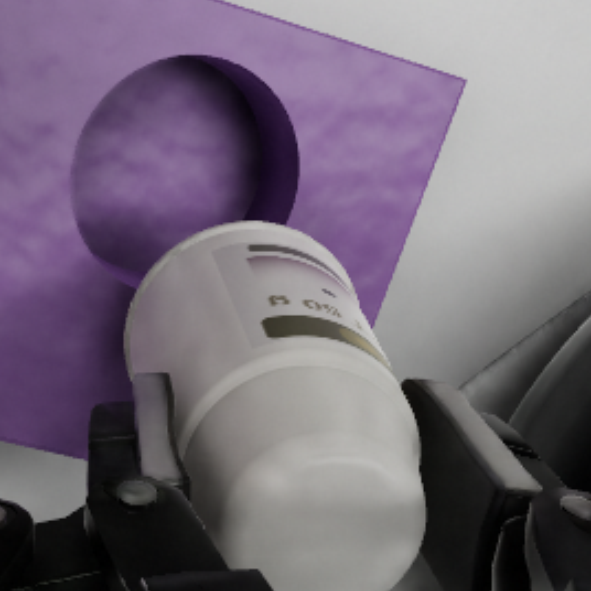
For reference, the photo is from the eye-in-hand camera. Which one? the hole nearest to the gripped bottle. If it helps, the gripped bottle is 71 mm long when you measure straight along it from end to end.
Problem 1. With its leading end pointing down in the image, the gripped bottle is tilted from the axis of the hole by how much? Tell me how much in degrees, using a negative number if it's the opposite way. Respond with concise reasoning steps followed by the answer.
Leading end at (239, 334)
50 mm back along its center line: (289, 460)
If it were straight, that would be at (349, 431)
The difference has a component of 28.7 px down in the image
At about 6.28 px/mm, that's 28.7 / 6.28 = 4.6 mm
Its rear end leans asin(4.6 / 50) = 5° that way, so its leading end points up in the image
=> -5
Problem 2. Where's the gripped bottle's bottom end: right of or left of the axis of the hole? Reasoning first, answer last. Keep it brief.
Leading end at (239, 334), hole at (186, 179)
Gap along the axis ≈ 13.2 mm
Pushed straight in, it lands at (219, 316)
Its miss has a component of 40.0 px right
Scale that way ≈ 4.76 px/mm
Offset = 40.0 / 4.76 = 8.4 mm
=> Right
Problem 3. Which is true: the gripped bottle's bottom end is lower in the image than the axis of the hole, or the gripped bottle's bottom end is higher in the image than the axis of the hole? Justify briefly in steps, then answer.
Leading end at (239, 334), hole at (186, 179)
Gap along the axis ≈ 13.2 mm
Pushed straight in, it lands at (219, 316)
Its miss has a component of 138.5 px down in the image
Scale that way ≈ 4.8 px/mm
Offset = 138.5 / 4.8 = 28.9 mm
=> Lower
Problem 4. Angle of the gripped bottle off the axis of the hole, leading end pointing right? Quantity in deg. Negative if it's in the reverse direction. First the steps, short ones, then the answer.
Leading end at (239, 334)
50 mm back along its center line: (289, 460)
If it were straight, that would be at (349, 431)
The difference has a component of 54.9 px left
At about 6.48 px/mm, that's 54.9 / 6.48 = 8.5 mm
Its rear end leans asin(8.5 / 50) = 10° that way, so its leading end points right
=> 10
